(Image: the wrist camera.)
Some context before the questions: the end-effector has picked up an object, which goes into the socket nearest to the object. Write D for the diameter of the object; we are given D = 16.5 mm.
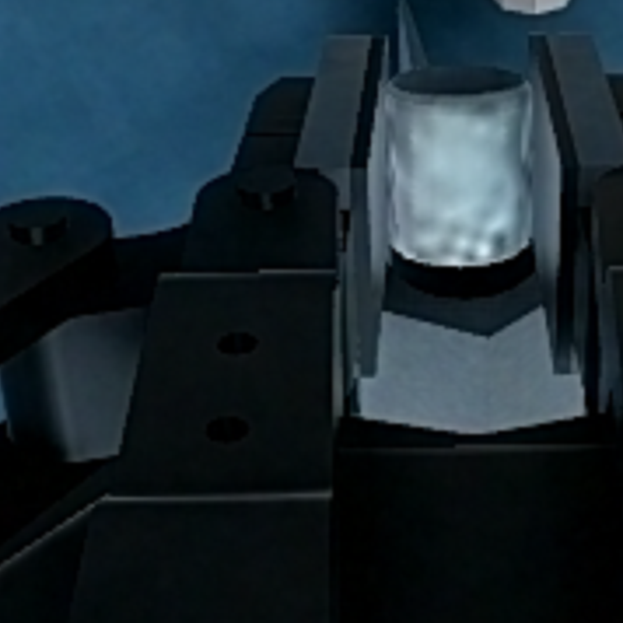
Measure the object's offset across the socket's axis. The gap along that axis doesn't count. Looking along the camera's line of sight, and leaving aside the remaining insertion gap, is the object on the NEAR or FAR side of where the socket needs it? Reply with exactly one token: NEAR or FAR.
NEAR

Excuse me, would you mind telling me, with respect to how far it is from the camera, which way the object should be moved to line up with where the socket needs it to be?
Farther from the camera

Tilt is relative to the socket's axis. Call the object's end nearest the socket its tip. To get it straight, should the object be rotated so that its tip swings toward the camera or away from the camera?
Away from the camera

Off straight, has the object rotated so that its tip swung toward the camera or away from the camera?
Toward the camera
